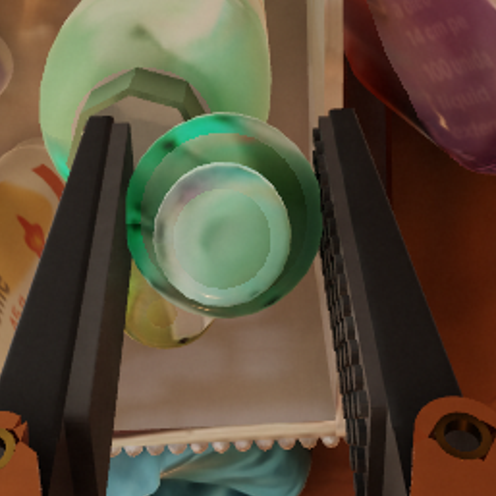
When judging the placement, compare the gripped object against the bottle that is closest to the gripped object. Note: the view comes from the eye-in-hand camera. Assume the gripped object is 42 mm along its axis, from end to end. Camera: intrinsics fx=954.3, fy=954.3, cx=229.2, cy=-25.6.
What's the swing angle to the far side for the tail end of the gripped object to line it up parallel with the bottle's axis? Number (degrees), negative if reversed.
+18
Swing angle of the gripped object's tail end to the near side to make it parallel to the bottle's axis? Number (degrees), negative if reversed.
-18
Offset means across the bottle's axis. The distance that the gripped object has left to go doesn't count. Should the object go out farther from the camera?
No
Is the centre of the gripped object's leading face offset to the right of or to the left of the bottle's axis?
Right
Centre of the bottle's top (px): (138, 156)
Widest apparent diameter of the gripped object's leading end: 187 px
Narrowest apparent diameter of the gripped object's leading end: 182 px
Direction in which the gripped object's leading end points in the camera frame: [0.00, 0.13, 0.99]
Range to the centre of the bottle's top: 19.0 cm
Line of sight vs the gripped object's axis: 6°
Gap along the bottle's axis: 11.8 mm
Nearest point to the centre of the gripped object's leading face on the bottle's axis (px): (131, 181)
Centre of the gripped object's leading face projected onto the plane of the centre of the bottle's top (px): (225, 179)
